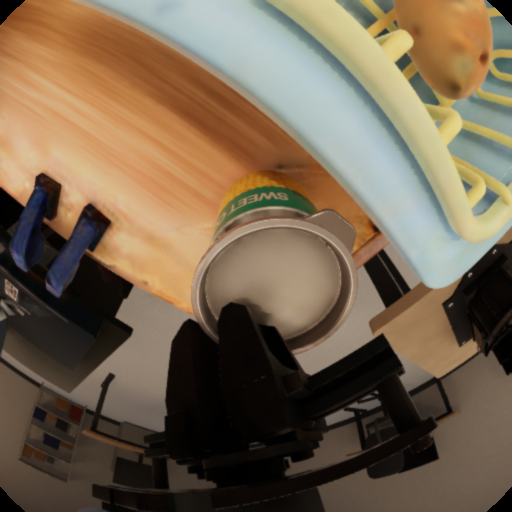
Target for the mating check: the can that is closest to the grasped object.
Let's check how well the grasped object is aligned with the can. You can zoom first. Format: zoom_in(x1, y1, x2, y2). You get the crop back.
zoom_in(150, 150, 380, 380)
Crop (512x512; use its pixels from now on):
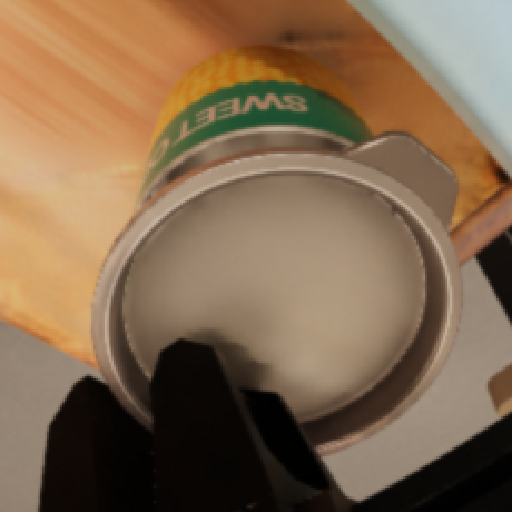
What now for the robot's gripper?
Swing the grasped object's tail end 4 deg to the left and 11 deg away from the viewer, pivoting on its leading end. Move the grasped object 0.0035 m away from the viewer. Then slide it straight in.
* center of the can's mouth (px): [273, 260]
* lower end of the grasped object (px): [277, 311]
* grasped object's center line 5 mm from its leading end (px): [281, 327]
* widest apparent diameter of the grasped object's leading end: 306 px
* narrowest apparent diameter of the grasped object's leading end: 258 px
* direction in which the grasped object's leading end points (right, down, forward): [-0.06, -0.42, 0.91]
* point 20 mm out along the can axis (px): [281, 330]
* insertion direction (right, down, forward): [-0.02, -0.59, 0.81]
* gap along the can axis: 0.0185 m
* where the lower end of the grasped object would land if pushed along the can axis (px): [270, 246]
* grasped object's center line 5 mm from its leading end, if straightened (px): [279, 331]
